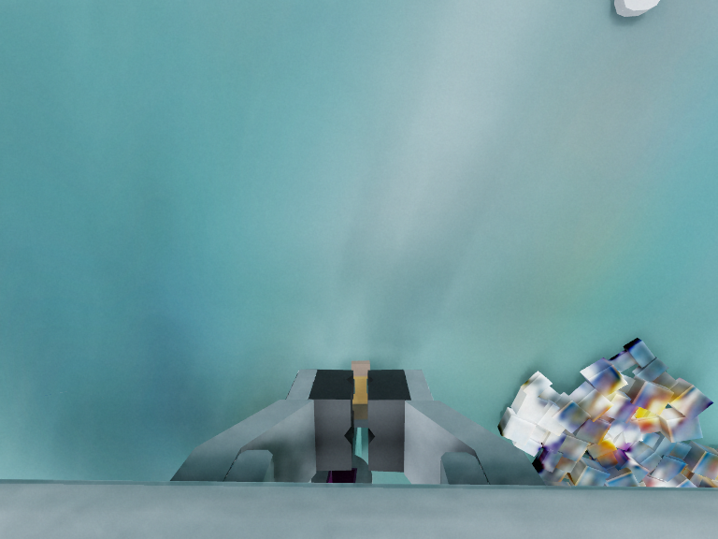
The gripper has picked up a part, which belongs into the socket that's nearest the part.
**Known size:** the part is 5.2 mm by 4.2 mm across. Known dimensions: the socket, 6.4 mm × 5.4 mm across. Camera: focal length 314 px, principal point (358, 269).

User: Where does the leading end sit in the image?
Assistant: (361, 422)
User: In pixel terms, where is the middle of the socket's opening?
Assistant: (341, 477)
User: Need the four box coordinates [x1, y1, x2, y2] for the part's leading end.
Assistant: [351, 417, 371, 427]
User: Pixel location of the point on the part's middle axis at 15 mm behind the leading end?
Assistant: (360, 371)
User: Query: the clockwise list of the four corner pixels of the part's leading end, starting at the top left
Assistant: (351, 417), (370, 417), (371, 427), (351, 427)
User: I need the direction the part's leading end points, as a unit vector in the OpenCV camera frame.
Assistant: [0.01, 0.99, 0.17]
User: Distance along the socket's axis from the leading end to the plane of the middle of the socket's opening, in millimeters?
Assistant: 11.5 mm
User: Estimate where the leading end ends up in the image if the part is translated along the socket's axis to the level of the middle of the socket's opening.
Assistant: (361, 456)
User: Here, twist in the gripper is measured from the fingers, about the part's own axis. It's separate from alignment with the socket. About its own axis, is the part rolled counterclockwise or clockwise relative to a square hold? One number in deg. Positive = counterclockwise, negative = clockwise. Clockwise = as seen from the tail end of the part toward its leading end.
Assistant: 2.0
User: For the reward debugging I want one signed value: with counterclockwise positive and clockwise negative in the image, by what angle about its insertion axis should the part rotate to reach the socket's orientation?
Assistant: -6.3°
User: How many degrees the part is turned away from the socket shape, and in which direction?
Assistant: 6.3° counterclockwise
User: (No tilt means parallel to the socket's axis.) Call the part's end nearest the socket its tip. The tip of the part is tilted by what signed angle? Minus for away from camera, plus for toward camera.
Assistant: +4.9°
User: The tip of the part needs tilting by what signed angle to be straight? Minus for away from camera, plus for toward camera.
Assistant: -4.9°
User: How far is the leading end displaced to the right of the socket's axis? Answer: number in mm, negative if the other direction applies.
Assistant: 5.6
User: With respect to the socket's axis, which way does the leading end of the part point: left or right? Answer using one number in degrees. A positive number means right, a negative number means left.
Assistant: -0.2
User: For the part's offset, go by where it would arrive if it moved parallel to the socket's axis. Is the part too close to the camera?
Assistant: No.
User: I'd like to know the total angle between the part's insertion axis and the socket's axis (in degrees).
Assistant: 4.9 degrees
